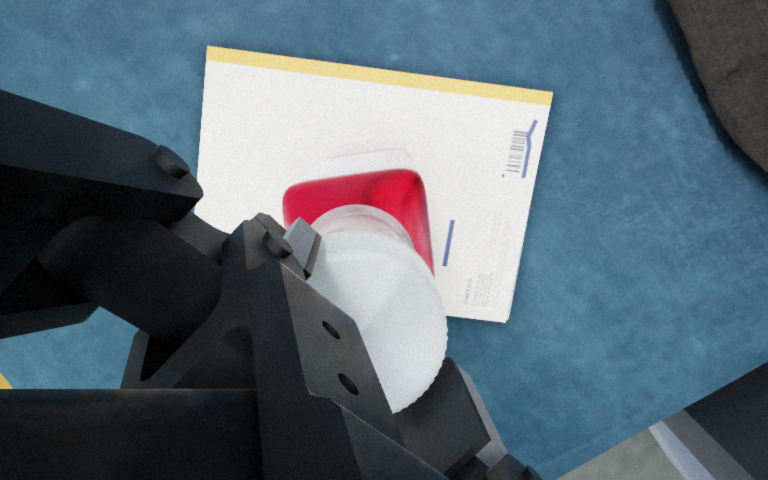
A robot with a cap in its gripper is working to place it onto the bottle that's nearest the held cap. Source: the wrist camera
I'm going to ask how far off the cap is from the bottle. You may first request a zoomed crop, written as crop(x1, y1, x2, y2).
crop(220, 160, 510, 450)
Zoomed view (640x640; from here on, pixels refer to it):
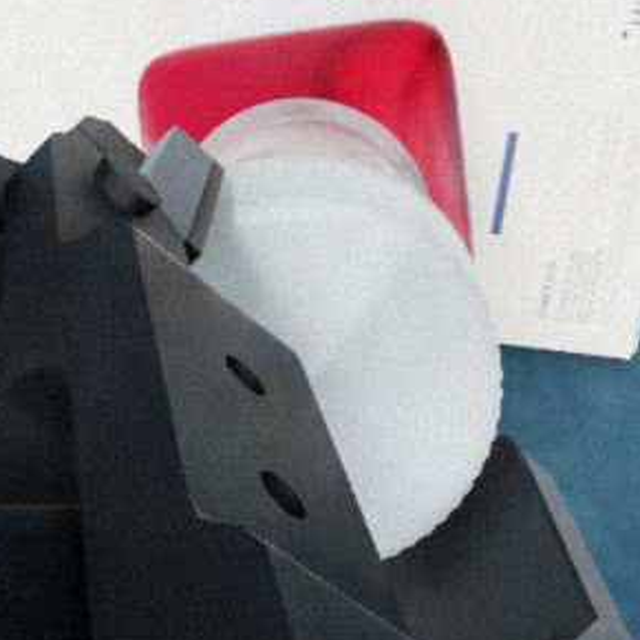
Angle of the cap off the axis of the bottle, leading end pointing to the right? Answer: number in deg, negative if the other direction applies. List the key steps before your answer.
Leading end at (305,330)
10 mm back along its center line: (302,365)
If it were straight, that would be at (302,363)
The difference has a component of 0.8 px to the right
At about 9.57 px/mm, that's 0.8 / 9.57 = 0.1 mm
Its rear end leans asin(0.1 / 10) = 1° that way, so its leading end points to the left
Final answer: -1
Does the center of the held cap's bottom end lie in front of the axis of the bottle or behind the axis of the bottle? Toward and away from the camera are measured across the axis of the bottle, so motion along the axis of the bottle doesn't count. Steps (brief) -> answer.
Leading end at (305,330), bottle at (295,269)
Gap along the axis ≈ 30.6 mm
Pushed straight on, it lands at (314,253)
Its miss has a component of 18.5 px toward the viewer
Scale that way ≈ 7.03 px/mm
Offset = 18.5 / 7.03 = 2.6 mm
Final answer: In front
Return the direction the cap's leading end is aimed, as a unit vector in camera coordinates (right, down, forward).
[-0.01, -0.24, 0.97]
